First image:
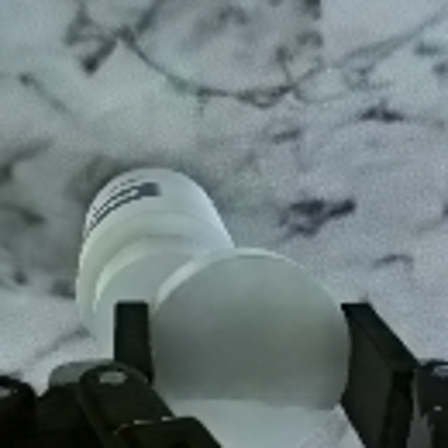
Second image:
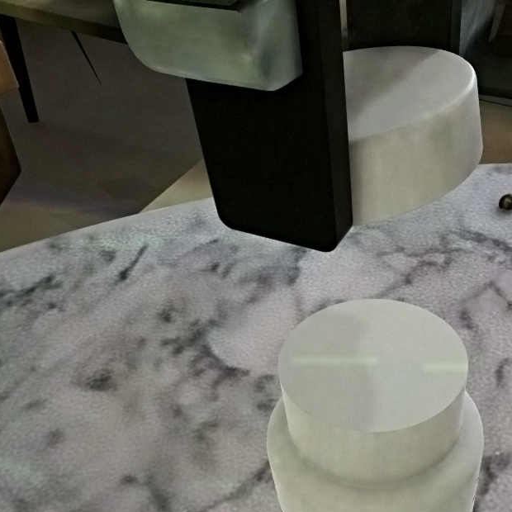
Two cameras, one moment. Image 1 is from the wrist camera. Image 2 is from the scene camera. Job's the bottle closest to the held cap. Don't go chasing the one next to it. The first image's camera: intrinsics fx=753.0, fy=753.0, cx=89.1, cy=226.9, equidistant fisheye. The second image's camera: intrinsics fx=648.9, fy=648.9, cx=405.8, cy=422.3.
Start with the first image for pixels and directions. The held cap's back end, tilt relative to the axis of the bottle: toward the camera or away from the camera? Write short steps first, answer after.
If it were straight, the held cap would be seen about 26° from end-on
It's seen about 17° from end-on
Its back end leans 26 - 17 = 9° toward the camera, so its leading end points away from the camera
So: toward
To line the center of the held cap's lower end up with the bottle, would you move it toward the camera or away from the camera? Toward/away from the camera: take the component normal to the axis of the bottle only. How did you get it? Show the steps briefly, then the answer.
The first image: leading end at (239, 347), bottle at (167, 322)
The second image: leading end at (358, 166), bottle at (373, 358)
Let g be the gap along the axis, d the offset away from the first image's camera, and s the offset to the right in the first image
s ≈ 15.8 mm
In the first image it looks 8.7 mm out along the axis: 0.39 g + 0.92 d - 0.09 s = 8.7
In the second image it looks 36.2 mm out along the axis: 0.72 g - 0.09 d + 0.69 s = 36.2
Solving: g = 34.7 mm, d = -3.7 mm
So: away
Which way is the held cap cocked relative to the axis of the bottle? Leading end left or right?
left
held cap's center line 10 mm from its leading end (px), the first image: (246, 359)
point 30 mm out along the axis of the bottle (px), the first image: (175, 371)
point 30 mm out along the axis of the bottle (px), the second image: (370, 236)
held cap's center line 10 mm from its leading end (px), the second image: (347, 111)
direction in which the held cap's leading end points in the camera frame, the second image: [0.15, 0.69, 0.71]
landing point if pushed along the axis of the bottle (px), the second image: (364, 309)
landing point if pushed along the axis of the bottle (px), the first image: (219, 295)
